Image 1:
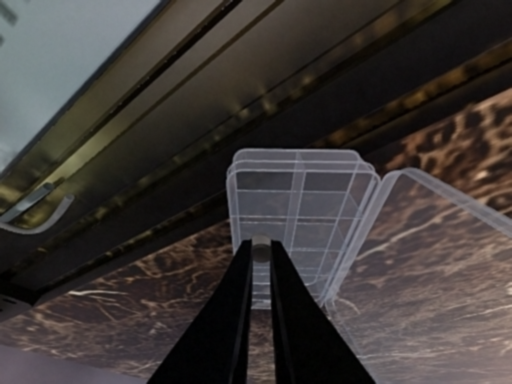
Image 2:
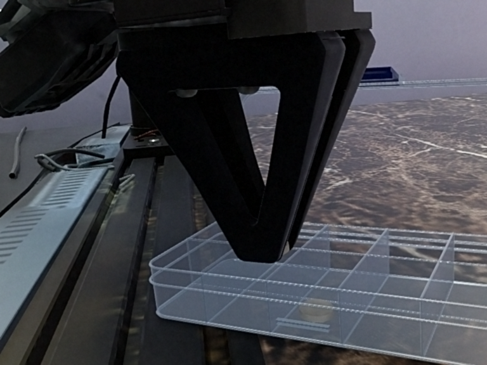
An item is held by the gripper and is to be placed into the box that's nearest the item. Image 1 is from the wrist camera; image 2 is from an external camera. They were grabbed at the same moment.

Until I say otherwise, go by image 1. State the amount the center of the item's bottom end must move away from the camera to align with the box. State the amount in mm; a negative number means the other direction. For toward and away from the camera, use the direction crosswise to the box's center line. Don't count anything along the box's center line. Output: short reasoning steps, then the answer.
Image 1: leading end at [261, 249], box at [262, 234]
Image 2: leading end at [272, 254], box at [252, 260]
Let g be the gap along the axis, d the offset away from image 1's camera, and s the offset to the right in image 1
s ≈ -0.7 mm
In image 1 it looks 7.7 mm out along the axis: 0.76 g + 0.65 d = 7.7
In image 2 it looks 1.3 mm out along the axis: 0.94 g - 0.15 d + 0.31 s = 1.3
Solving: g = 3.0 mm, d = 8.4 mm
Answer: -8.4
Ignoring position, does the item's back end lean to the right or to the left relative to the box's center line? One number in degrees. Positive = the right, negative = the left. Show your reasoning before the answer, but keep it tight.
Leading end at [261, 249]
10 mm back along its center line: [261, 266]
If it were straight, that would be at [261, 267]
The difference has a component of 0.2 px to the left
At about 2.1 px/mm, that's 0.2 / 2.1 = 0.1 mm
Its back end leans asin(0.1 / 10) = 1° that way, so its leading end points to the right
Answer: -1
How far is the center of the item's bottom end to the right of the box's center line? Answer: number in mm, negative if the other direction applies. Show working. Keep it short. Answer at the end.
Leading end at [261, 249], box at [262, 234]
Gap along the axis ≈ 2.9 mm
Pushed straight in, it lands at [261, 244]
Its miss has a component of 1.4 px to the left
Scale that way ≈ 1.94 px/mm
Offset = 1.4 / 1.94 = 0.7 mm
Answer: -0.7
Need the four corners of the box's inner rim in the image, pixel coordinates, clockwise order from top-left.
[231, 216], [295, 217], [290, 249], [234, 248]
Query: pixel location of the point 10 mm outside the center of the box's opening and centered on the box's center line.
[262, 251]
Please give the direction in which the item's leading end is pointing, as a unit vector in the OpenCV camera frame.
[0.04, -0.55, 0.83]
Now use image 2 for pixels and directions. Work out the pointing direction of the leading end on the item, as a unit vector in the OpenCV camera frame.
[0.15, 0.97, 0.20]
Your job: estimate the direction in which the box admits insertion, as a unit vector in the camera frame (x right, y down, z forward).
[0.08, 0.97, 0.22]
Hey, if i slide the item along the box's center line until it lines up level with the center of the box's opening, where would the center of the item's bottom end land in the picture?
[273, 262]
